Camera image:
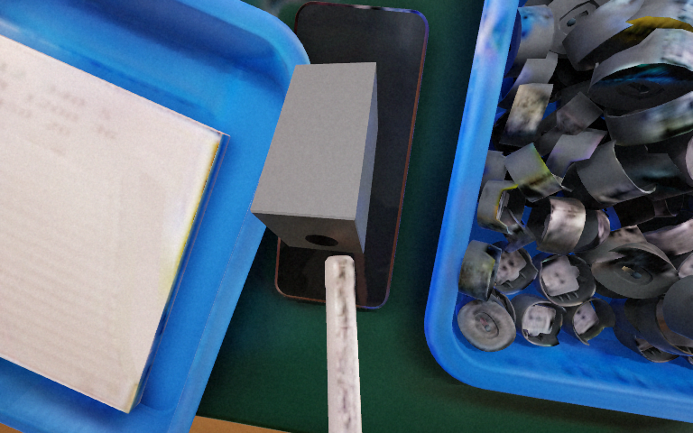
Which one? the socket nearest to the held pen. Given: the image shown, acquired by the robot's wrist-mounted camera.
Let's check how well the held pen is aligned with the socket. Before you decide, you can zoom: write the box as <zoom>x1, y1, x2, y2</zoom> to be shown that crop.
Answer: <zoom>260, 180, 470, 390</zoom>
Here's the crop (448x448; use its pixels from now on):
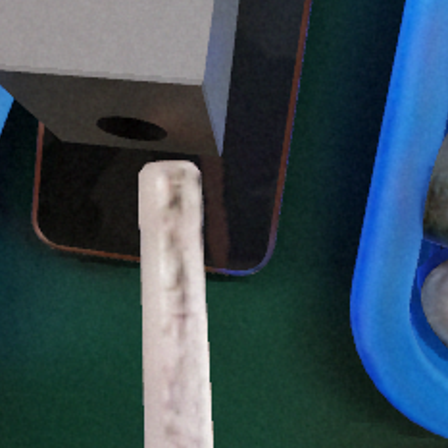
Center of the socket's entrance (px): [131, 129]
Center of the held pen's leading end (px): [169, 163]
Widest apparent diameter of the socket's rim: 72 px
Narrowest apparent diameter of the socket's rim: 21 px
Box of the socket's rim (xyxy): [96, 116, 167, 140]
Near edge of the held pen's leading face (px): [171, 159]
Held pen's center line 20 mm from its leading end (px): [173, 312]
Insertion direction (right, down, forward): [0.14, -0.91, 0.39]

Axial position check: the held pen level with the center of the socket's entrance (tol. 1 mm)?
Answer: No
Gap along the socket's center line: 4.8 mm
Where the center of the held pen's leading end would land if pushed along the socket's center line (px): [173, 132]

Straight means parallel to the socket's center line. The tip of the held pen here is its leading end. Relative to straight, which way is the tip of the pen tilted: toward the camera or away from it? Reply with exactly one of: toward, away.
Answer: toward

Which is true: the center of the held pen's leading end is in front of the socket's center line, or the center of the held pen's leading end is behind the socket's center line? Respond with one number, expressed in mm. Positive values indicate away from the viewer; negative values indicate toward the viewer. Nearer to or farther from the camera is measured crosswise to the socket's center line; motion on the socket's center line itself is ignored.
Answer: -2.1

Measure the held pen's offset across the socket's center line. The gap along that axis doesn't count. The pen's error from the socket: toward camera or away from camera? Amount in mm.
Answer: Toward camera, 2.1 mm.
